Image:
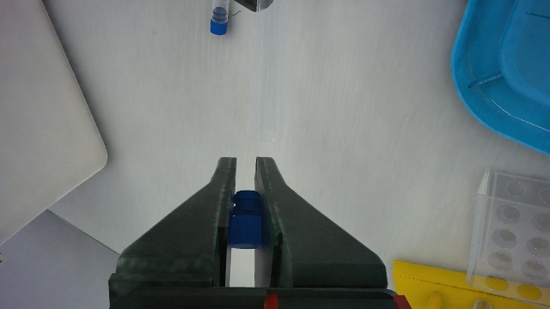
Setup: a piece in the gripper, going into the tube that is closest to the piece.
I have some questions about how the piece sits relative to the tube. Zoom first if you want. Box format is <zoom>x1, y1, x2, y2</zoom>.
<zoom>150, 80, 340, 270</zoom>
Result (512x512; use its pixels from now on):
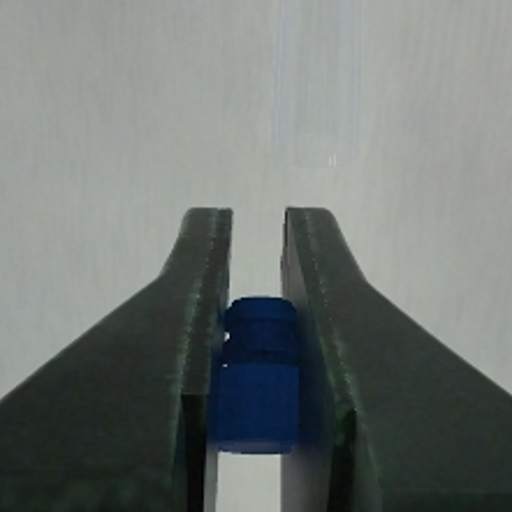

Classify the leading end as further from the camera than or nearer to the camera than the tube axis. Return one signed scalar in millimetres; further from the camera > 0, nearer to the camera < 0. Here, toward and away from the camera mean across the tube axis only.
3

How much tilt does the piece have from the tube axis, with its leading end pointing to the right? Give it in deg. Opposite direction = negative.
-2
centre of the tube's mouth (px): (314, 150)
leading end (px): (262, 304)
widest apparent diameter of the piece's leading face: 81 px
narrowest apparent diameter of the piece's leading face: 21 px
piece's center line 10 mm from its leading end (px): (260, 383)
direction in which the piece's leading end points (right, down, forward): [0.00, -0.94, 0.34]
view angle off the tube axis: 66°
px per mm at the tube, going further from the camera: 3.1
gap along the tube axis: 20 mm
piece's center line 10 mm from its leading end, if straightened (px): (258, 382)
